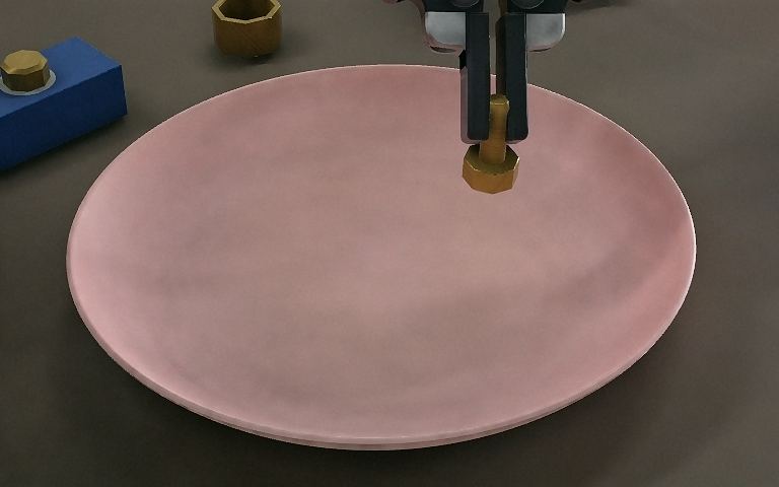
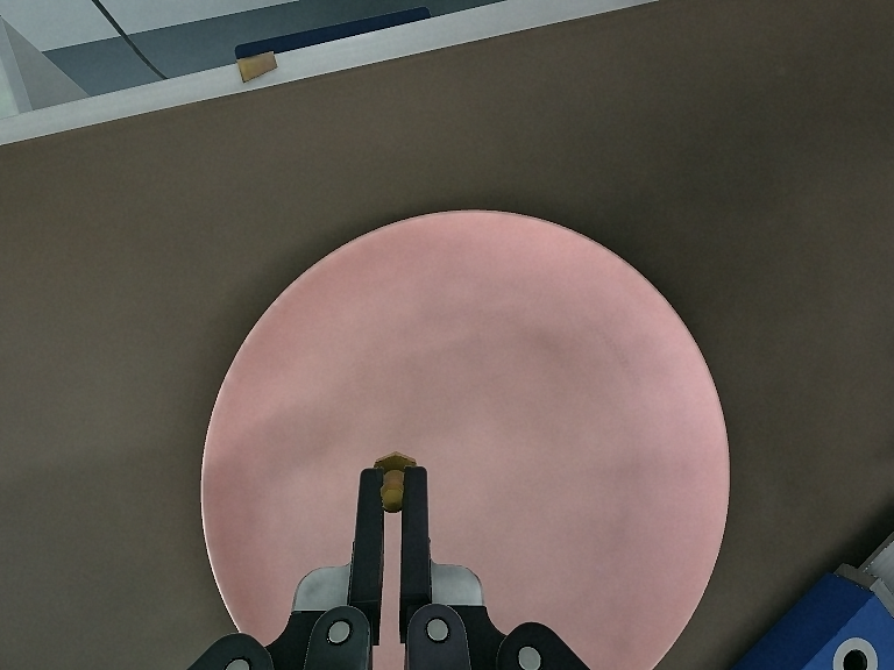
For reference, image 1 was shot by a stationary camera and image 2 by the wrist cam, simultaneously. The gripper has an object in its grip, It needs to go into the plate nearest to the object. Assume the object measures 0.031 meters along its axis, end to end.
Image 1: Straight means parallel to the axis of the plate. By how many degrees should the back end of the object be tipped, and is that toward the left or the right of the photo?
3°, toward the left.
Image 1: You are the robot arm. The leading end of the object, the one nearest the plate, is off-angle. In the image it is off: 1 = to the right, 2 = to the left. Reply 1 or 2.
2
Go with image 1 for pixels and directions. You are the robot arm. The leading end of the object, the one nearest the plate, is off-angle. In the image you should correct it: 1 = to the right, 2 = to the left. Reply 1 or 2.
1
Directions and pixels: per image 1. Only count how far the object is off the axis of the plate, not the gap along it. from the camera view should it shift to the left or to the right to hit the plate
to the left
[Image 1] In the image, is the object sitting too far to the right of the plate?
Yes
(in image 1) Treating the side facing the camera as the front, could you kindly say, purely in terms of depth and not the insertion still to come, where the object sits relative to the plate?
In front of it
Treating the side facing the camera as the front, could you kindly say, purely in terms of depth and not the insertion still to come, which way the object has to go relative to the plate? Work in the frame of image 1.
Toward the back
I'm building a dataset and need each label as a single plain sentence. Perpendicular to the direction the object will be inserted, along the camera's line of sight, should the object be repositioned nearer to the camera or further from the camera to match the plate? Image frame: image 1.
It should be repositioned further from the camera.
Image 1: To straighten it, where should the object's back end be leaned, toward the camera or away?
It should be leaned away from the camera.
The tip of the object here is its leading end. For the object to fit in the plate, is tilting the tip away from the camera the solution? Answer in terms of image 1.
No
